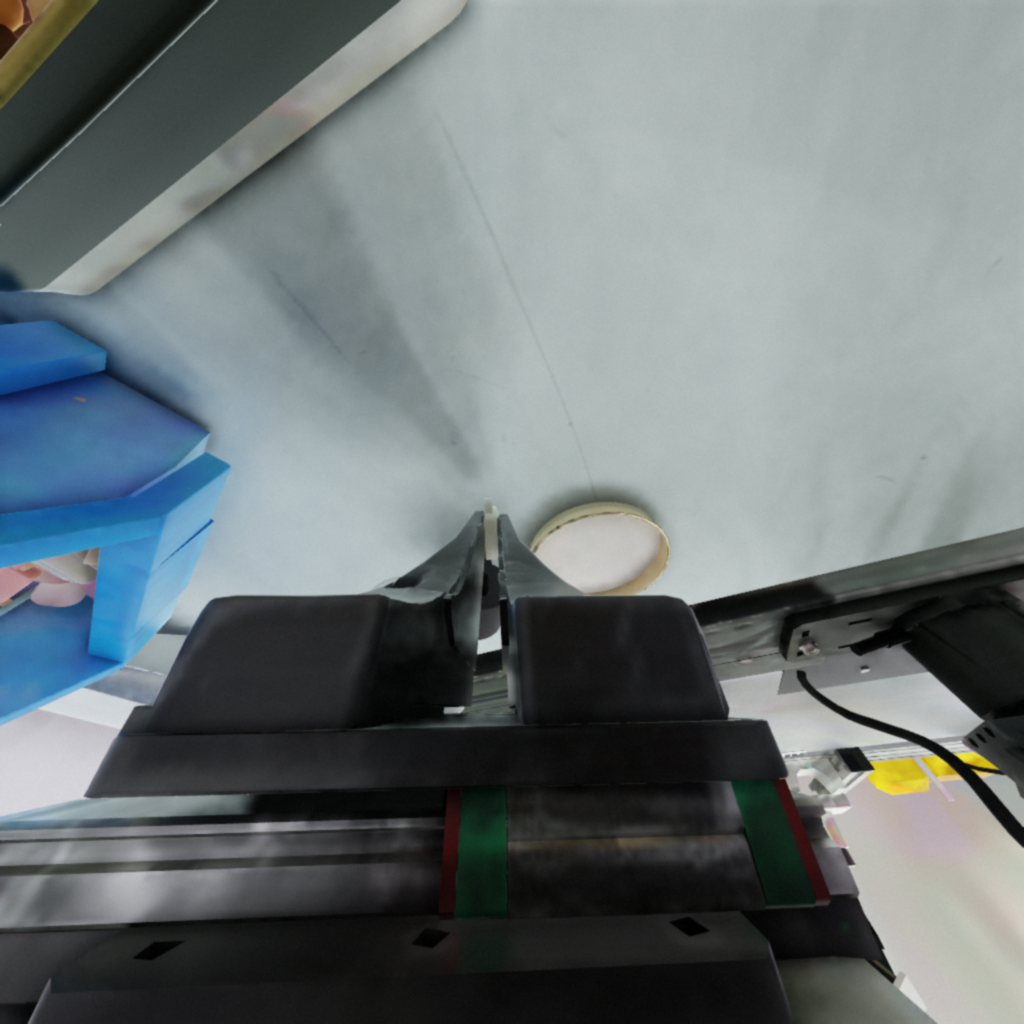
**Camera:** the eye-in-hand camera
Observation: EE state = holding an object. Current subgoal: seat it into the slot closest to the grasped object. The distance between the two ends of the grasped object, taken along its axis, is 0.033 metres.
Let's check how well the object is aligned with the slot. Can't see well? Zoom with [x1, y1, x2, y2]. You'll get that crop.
[400, 480, 560, 640]
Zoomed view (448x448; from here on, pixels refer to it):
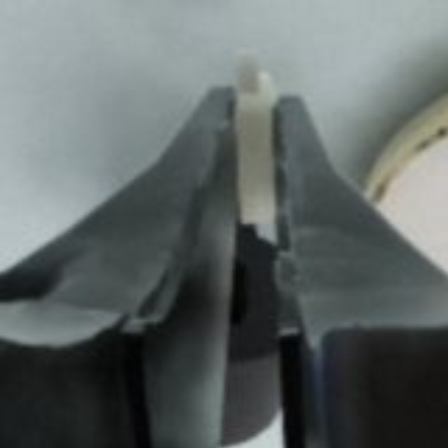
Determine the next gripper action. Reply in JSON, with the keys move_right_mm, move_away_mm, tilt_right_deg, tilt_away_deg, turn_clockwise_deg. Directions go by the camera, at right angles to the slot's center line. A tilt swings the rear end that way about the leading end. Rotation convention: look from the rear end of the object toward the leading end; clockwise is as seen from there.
{"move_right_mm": -2.6, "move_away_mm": -2.2, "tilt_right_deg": 9, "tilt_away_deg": -8, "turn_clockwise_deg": 0}
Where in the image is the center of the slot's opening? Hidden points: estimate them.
[229, 291]
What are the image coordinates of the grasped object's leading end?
[257, 210]
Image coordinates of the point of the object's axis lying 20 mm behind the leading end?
[255, 119]
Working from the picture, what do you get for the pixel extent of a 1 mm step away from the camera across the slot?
4.1
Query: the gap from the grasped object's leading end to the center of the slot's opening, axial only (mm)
22
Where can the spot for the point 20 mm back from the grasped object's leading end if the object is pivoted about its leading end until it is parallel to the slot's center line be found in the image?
[272, 130]
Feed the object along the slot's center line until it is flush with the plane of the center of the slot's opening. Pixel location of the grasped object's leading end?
[244, 284]
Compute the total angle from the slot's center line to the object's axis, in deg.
12
